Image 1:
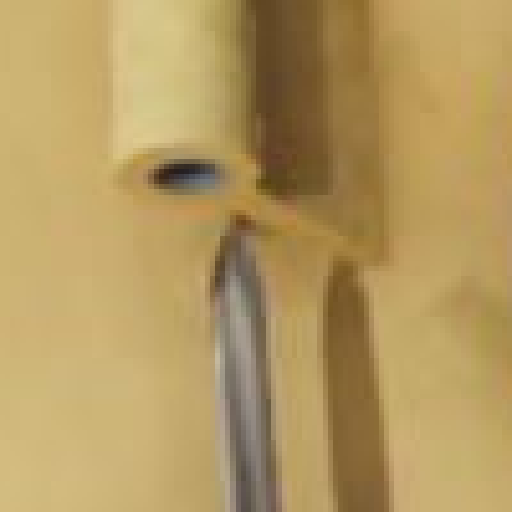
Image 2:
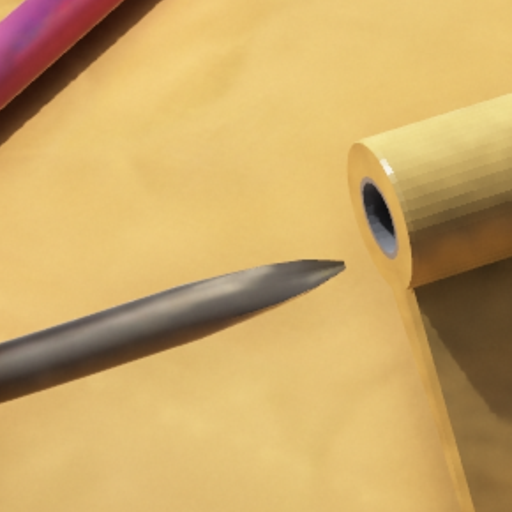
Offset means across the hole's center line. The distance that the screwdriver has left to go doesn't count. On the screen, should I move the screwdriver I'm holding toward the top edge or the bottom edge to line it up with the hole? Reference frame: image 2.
top

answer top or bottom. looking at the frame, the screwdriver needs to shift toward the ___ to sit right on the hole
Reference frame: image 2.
top

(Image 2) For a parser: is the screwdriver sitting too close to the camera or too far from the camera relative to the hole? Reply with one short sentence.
It is too close to the camera.
